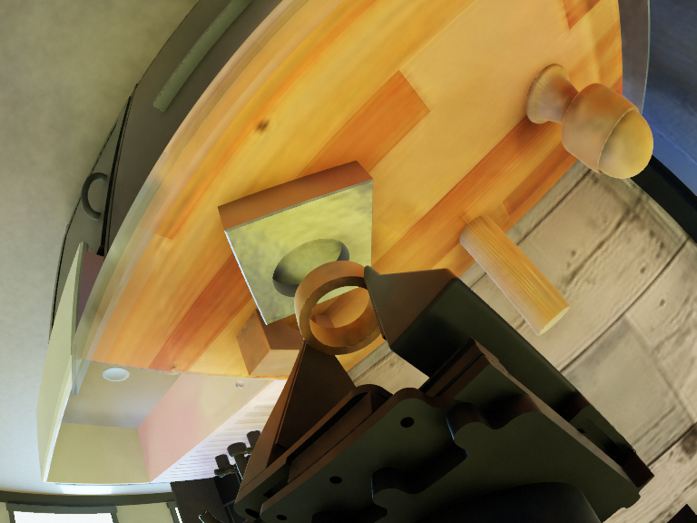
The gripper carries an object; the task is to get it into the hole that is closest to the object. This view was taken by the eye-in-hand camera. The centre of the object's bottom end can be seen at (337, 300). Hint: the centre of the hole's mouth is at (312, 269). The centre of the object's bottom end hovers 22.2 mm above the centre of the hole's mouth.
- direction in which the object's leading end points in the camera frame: [-0.27, -0.41, 0.87]
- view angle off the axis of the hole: 53 deg
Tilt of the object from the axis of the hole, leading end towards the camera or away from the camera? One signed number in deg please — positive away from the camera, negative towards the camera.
25
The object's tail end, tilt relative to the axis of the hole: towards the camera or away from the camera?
towards
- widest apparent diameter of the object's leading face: 87 px
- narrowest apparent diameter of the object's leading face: 72 px
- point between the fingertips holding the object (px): (347, 308)
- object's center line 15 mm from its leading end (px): (345, 318)
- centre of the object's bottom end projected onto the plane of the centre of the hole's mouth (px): (318, 266)
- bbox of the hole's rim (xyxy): [272, 238, 349, 297]
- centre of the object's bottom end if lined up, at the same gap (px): (330, 304)
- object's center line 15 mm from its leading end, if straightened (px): (351, 326)
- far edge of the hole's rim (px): (323, 289)
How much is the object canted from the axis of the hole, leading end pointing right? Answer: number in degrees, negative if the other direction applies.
2
